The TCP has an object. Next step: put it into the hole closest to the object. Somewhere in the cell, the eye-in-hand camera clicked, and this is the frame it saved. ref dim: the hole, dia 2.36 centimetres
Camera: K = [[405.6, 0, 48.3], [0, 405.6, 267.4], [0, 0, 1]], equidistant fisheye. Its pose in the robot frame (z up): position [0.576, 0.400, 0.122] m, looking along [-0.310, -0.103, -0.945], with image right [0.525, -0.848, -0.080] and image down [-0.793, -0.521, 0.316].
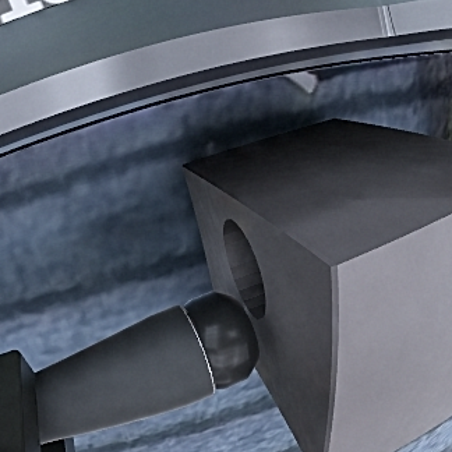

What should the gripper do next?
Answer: Tilt the object's tail end 4 degrees up in the image and 3 degrees farther from the camera, pivoting on its leading end. Shift the object 12.1 mm up in the image and 1.2 mm farther from the camera. Then slide it straight in.
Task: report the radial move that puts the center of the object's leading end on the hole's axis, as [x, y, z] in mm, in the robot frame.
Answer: [6.1, 8.0, -6.9]
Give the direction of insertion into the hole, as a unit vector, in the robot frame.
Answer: [0.80, -0.61, 0.00]
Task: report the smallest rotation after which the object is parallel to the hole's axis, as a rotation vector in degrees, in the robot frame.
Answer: [-3, -3, -2]
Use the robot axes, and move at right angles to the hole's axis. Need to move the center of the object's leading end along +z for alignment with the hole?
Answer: no
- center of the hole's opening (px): [243, 269]
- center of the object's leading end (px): [248, 326]
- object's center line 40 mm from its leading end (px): [78, 395]
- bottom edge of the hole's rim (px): [260, 320]
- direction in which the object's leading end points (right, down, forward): [0.92, -0.38, -0.12]
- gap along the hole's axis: 3.2 mm
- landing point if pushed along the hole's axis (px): [261, 321]
